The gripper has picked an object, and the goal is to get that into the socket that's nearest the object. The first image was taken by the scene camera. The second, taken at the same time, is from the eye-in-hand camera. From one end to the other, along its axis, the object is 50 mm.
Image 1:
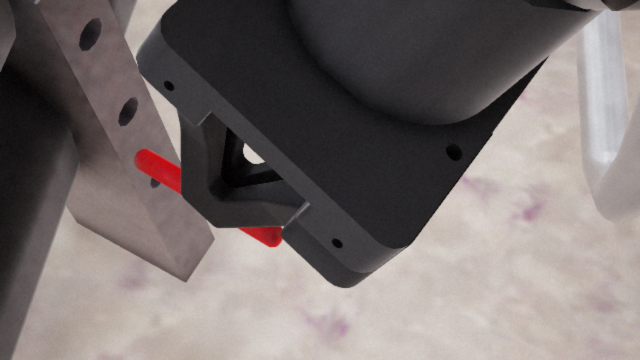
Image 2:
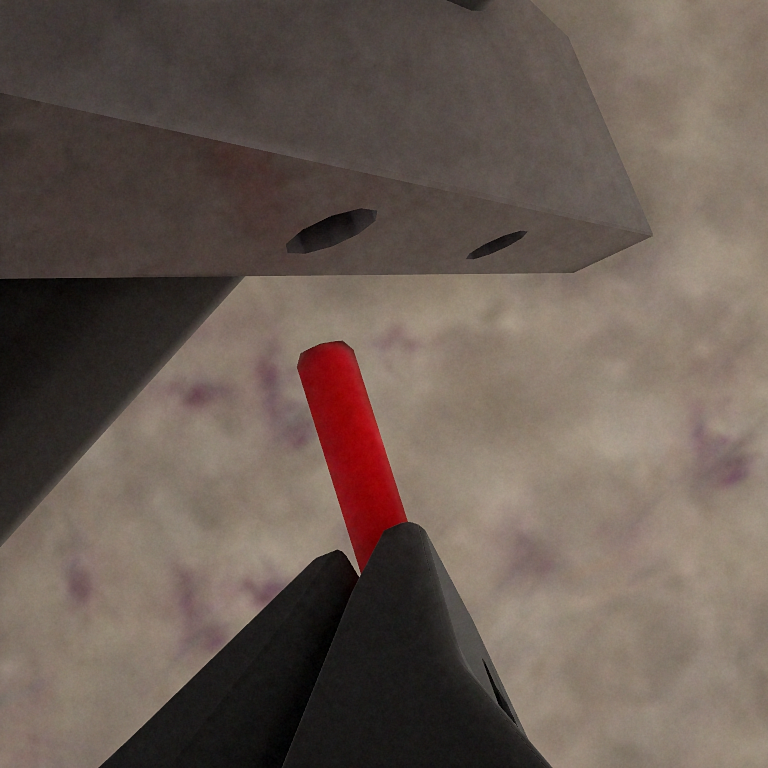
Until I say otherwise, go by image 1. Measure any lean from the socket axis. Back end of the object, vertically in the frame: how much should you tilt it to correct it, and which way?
3°, up
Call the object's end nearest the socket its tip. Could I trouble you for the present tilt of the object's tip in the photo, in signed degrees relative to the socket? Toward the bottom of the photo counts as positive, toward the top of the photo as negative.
-3°
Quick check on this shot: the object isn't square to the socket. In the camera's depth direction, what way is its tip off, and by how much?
Away from the camera, 3°
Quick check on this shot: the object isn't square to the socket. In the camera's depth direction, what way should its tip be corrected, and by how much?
Toward the camera, 3°
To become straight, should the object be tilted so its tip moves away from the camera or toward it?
It should be tilted so its tip moves toward the camera.
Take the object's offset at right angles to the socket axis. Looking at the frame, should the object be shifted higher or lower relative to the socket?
Higher
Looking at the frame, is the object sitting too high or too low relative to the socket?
Too low
